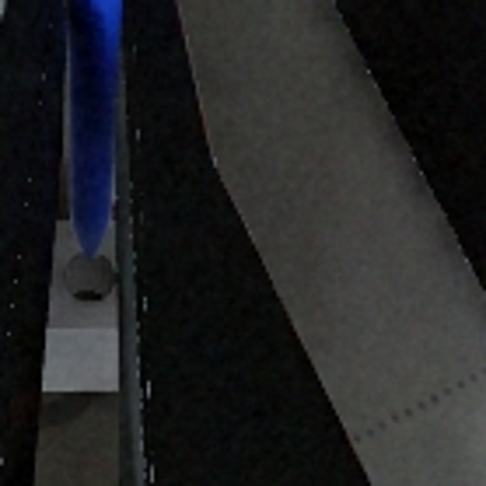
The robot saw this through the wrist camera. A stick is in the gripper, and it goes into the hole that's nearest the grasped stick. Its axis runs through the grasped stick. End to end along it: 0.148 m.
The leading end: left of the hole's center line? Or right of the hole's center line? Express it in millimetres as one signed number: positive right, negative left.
-0.1
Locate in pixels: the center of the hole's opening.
(89, 276)
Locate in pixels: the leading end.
(89, 254)
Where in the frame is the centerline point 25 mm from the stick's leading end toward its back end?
(92, 177)
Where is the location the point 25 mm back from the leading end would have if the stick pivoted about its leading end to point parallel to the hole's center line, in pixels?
(93, 176)
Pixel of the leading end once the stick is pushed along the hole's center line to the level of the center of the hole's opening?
(88, 274)
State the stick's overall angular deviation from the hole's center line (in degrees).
1 degree
